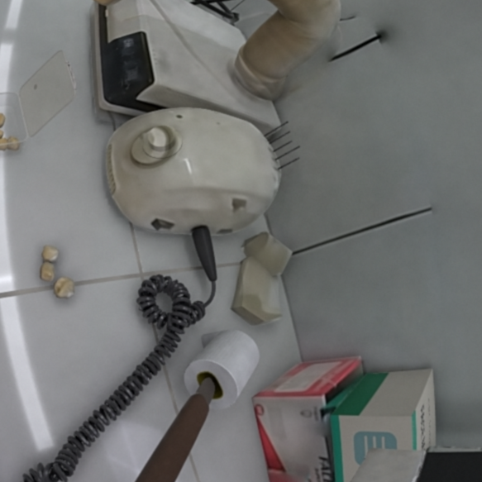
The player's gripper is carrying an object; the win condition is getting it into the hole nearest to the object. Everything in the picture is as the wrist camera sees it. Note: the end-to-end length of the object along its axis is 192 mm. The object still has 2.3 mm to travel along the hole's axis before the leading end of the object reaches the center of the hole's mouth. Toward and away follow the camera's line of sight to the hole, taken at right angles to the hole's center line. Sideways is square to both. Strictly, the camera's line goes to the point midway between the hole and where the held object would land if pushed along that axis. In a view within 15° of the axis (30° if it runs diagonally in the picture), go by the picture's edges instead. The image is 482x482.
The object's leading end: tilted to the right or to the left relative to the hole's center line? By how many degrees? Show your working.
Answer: Leading end at (211, 381)
50 mm back along its center line: (186, 427)
If it were straight, that would be at (178, 424)
The difference has a component of 7.8 px to the right
At about 1.65 px/mm, that's 7.8 / 1.65 = 4.7 mm
Its back end leans asin(4.7 / 50) = 5° that way, so its leading end points to the left
Answer: left, 5°
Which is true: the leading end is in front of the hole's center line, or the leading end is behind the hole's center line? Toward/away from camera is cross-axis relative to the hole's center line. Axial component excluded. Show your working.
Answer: Leading end at (211, 381), hole at (209, 385)
Gap along the axis ≈ 2.3 mm
Pushed straight in, it lands at (213, 380)
Its miss has a component of 6.4 px toward the viewer
Scale that way ≈ 1.01 px/mm
Offset = 6.4 / 1.01 = 6.3 mm
Answer: in front
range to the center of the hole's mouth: 24.5 cm
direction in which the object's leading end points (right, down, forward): [0.27, -0.37, 0.89]
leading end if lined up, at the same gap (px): (208, 387)
